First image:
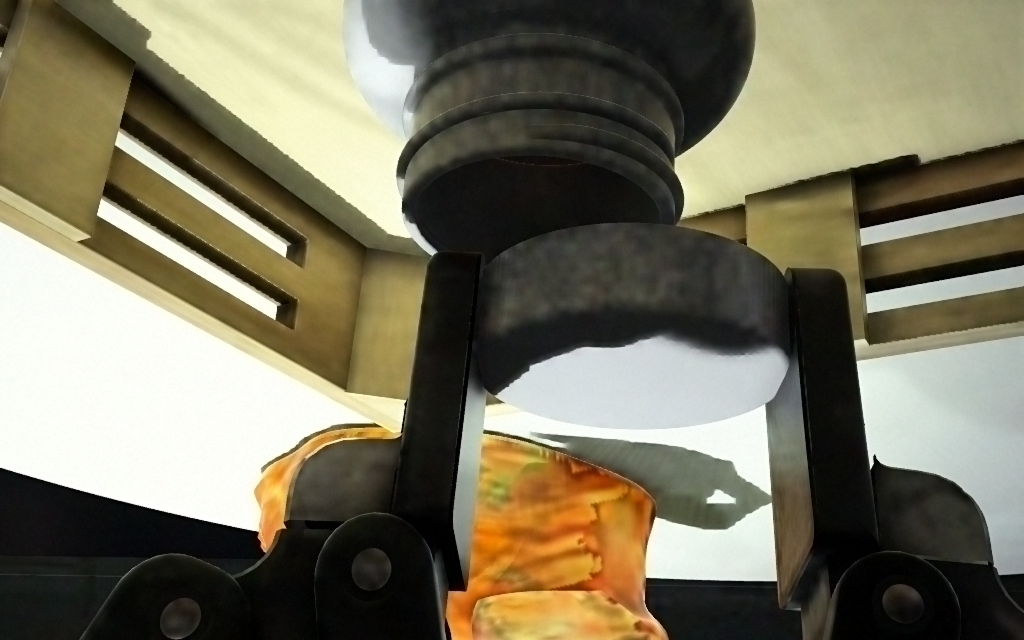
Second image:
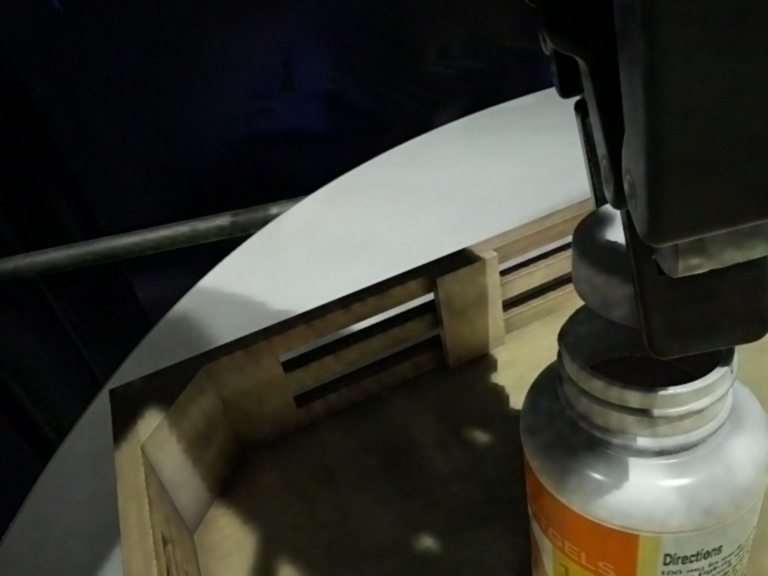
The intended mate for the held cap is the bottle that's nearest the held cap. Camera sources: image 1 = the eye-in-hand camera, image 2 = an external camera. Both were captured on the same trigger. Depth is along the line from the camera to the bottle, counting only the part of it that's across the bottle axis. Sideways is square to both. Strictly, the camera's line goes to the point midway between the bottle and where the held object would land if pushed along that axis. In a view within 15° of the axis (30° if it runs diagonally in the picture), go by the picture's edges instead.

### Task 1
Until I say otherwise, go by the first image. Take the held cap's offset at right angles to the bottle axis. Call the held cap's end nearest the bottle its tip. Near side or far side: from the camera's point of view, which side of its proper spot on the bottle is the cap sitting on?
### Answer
Far side

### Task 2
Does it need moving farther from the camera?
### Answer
No.

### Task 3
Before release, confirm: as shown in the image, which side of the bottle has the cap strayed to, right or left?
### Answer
Right
